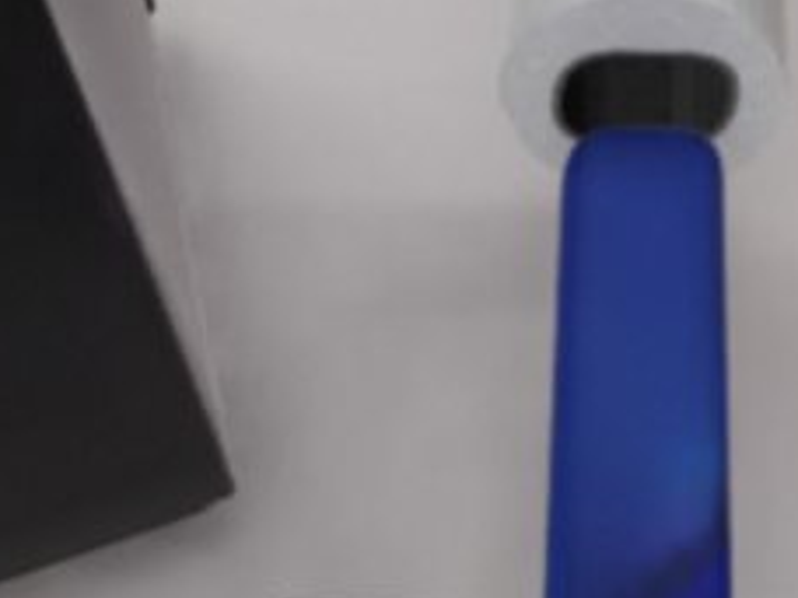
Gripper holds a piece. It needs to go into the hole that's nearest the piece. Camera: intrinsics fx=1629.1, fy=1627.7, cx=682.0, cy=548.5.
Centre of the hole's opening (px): (645,100)
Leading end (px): (642,146)
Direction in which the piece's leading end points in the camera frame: [0.00, -0.88, 0.48]
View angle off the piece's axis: 48°
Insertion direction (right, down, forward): [-0.01, -0.89, 0.46]
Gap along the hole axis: 1.3 mm
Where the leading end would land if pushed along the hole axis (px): (642,138)
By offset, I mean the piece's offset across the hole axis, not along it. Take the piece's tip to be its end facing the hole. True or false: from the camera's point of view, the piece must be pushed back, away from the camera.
False
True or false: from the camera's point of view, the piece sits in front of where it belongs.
False
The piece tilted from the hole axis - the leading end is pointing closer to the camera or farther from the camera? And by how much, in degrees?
Farther, 1°
